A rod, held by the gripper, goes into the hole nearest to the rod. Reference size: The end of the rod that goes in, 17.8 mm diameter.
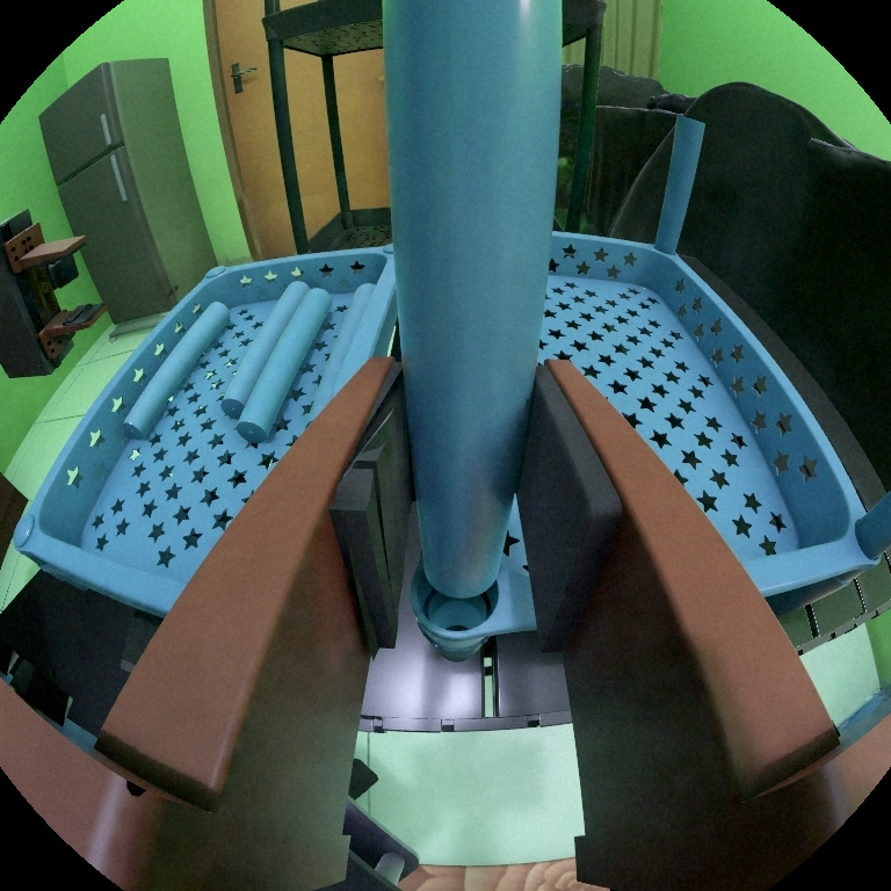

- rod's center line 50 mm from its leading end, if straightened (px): (465, 423)
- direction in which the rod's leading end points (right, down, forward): [0.01, 0.78, 0.62]
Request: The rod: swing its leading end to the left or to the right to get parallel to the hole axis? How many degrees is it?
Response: right, 1 degree
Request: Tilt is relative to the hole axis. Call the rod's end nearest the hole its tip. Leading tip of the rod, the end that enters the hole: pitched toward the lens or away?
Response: Toward the lens
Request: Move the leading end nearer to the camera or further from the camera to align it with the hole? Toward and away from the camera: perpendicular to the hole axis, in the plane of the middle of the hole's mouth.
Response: nearer
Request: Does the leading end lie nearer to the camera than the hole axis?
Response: no
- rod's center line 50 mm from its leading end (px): (468, 380)
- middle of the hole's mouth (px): (457, 591)
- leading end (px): (461, 568)
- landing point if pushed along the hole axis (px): (461, 572)
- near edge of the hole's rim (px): (456, 630)
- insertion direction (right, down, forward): [0.02, 0.64, 0.76]
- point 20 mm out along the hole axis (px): (458, 560)
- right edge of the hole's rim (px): (498, 592)
